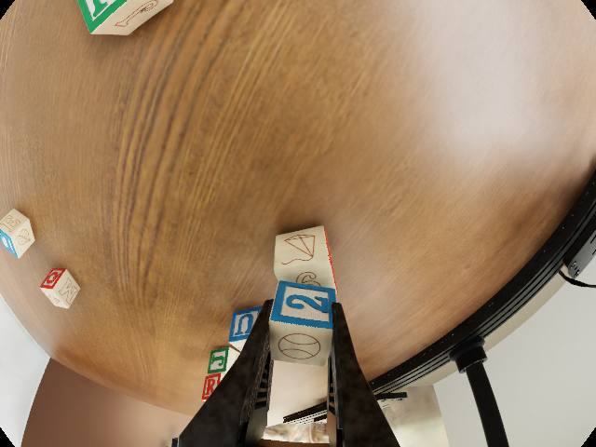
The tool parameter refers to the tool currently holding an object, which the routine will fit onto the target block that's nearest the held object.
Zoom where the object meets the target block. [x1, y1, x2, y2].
[230, 240, 380, 390]
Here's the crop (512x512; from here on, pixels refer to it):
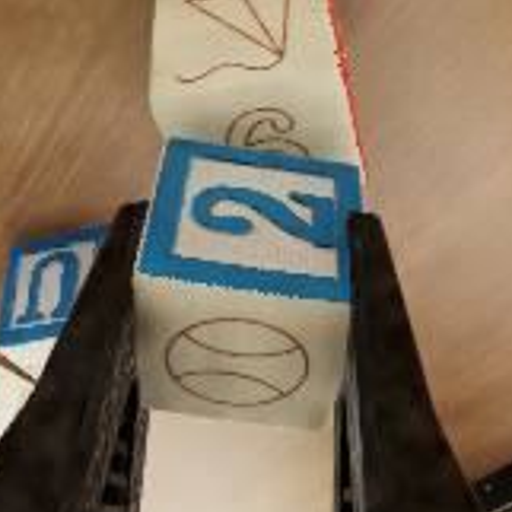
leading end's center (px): (249, 219)
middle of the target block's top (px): (264, 151)
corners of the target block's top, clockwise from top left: (144, 105), (342, 66), (370, 188), (198, 219)
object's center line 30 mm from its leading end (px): (236, 363)
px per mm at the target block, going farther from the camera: 4.0
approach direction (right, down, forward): [-0.03, -0.58, 0.81]
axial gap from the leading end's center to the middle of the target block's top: 7 mm
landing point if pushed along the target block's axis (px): (248, 186)
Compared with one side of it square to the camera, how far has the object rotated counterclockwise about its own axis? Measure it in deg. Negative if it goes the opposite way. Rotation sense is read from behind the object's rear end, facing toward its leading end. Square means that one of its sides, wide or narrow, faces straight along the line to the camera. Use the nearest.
-5
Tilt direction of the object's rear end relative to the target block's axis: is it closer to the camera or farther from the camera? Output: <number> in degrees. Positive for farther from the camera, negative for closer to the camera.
-13
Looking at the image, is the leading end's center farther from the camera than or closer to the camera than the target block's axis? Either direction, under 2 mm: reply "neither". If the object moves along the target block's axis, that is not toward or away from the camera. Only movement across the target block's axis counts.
farther
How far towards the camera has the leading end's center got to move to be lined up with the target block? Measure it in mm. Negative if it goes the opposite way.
9
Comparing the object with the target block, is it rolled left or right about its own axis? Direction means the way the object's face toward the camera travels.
right
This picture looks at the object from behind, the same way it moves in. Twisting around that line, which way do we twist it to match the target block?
Counterclockwise.
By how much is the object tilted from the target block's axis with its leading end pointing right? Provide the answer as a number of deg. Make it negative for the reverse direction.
5
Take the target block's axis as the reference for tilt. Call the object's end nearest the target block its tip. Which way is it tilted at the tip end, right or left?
right
